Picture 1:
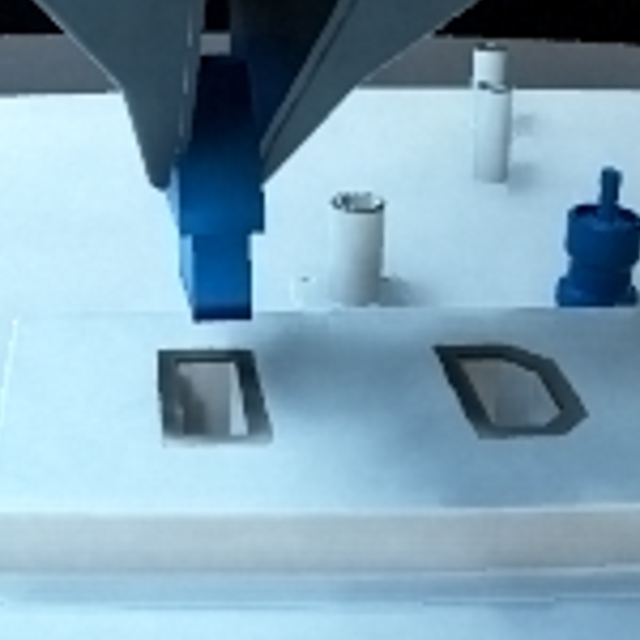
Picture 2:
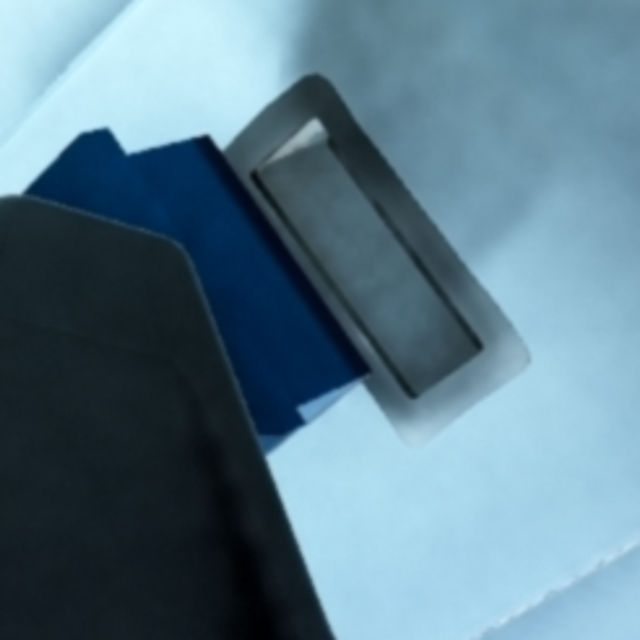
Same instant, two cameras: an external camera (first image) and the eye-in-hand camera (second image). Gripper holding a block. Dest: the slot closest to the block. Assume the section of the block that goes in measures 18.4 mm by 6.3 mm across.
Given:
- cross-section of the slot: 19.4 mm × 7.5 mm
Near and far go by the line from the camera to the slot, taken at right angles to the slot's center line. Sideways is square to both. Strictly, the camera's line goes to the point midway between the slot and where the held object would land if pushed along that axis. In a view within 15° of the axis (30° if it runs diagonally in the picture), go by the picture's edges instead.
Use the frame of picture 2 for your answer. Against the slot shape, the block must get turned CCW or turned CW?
CW
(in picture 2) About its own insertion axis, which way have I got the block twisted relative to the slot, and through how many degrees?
Counterclockwise, through 2 degrees.
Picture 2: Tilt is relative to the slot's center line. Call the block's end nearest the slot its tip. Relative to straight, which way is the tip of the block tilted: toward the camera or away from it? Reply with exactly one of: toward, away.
toward
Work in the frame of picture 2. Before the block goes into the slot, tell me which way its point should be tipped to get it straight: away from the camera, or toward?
Away
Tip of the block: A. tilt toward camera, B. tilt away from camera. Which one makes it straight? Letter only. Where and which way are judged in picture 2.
B
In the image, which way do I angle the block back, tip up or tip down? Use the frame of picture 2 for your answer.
Tip up
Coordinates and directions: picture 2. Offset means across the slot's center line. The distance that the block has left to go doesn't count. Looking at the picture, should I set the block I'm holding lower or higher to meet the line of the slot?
lower
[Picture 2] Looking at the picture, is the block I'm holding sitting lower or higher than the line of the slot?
higher
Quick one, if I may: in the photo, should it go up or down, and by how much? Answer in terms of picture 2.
Down, 2.1 mm
